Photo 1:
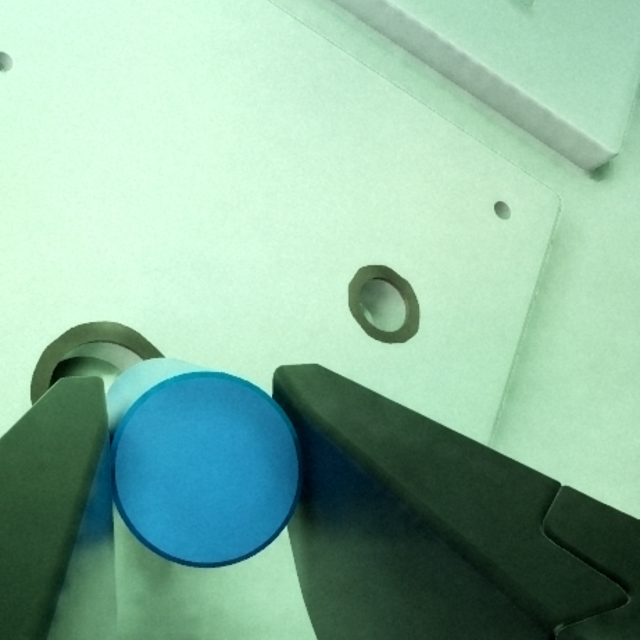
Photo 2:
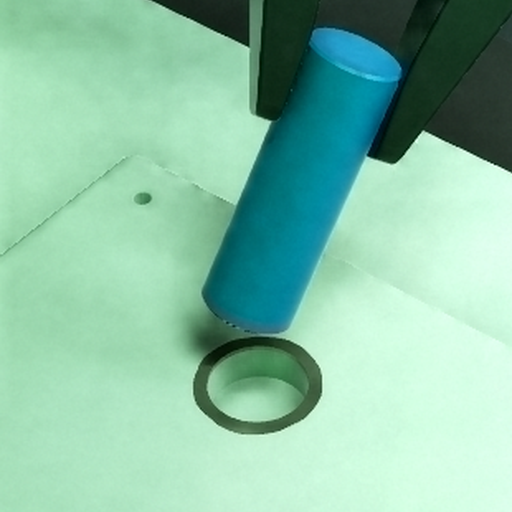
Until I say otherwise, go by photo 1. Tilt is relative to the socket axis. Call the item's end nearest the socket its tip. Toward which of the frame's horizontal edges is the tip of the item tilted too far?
Toward the top edge
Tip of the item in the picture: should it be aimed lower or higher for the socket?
lower
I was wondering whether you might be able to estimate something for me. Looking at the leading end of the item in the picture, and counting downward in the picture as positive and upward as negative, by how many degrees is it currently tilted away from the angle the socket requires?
-18.0°
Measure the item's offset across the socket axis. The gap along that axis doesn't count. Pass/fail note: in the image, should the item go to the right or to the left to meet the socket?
To the left
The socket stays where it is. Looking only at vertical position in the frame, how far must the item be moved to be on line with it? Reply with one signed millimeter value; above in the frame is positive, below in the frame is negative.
+5.5 mm
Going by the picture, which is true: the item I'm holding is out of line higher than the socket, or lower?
lower
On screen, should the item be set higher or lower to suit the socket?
higher
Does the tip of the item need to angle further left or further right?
Further left
